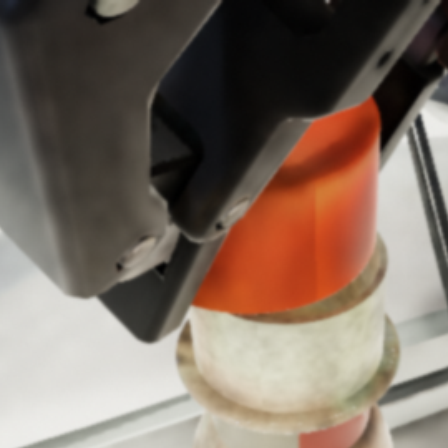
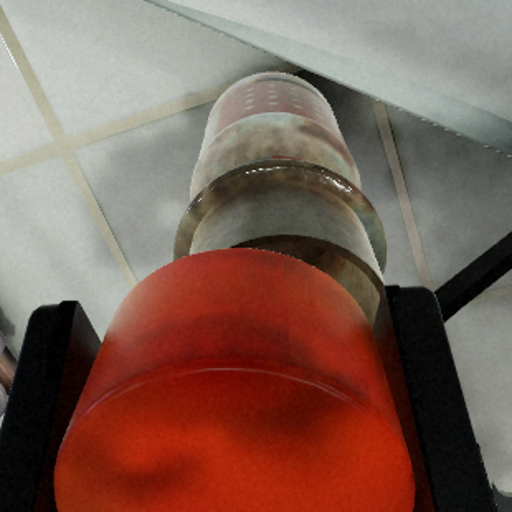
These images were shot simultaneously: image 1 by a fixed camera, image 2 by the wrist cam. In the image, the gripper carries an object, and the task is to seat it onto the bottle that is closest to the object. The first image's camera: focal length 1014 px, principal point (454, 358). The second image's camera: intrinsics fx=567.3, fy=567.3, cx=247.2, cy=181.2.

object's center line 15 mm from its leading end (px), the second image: (236, 442)
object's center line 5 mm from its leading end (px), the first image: (253, 210)
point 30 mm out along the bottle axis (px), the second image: (295, 484)
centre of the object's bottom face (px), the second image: (240, 366)
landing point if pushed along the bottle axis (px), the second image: (241, 329)
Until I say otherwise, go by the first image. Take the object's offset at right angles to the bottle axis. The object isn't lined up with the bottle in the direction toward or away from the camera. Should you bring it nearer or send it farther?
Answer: Farther
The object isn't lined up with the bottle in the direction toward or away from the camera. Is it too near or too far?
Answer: Too near
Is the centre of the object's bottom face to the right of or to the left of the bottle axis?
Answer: left
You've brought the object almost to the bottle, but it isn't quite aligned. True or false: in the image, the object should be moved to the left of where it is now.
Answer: False
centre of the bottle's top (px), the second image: (284, 331)
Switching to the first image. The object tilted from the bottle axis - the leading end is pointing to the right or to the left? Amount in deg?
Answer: 0°
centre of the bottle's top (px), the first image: (286, 255)
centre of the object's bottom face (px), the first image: (254, 233)
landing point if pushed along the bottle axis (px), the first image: (257, 273)
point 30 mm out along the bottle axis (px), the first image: (282, 114)
